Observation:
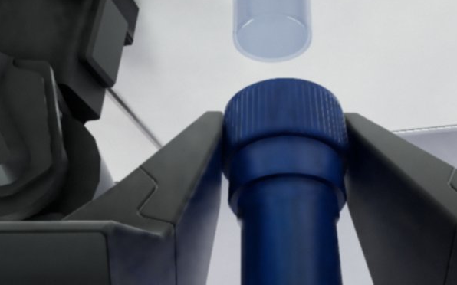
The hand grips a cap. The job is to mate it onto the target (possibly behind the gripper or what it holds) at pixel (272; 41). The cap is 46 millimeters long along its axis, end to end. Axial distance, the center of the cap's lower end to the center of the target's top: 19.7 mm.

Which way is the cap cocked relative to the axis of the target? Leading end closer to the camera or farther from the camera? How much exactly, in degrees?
11° farther
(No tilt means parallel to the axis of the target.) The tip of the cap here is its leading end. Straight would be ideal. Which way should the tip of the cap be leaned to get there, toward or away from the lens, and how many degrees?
Toward the lens, 11°
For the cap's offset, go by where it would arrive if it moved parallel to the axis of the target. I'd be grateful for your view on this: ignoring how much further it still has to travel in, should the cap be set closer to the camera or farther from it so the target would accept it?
closer
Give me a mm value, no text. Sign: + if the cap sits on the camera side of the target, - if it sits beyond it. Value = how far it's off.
-4.0
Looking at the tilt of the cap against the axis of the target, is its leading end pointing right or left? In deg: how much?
0°
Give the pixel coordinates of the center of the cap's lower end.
[283, 117]
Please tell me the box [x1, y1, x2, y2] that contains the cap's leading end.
[223, 77, 342, 152]
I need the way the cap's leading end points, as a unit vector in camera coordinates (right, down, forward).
[-0.01, -0.67, 0.74]
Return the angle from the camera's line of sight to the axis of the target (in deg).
53
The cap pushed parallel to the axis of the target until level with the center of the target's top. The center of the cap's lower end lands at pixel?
[280, 50]
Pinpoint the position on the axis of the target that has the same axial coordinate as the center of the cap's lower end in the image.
[274, 109]
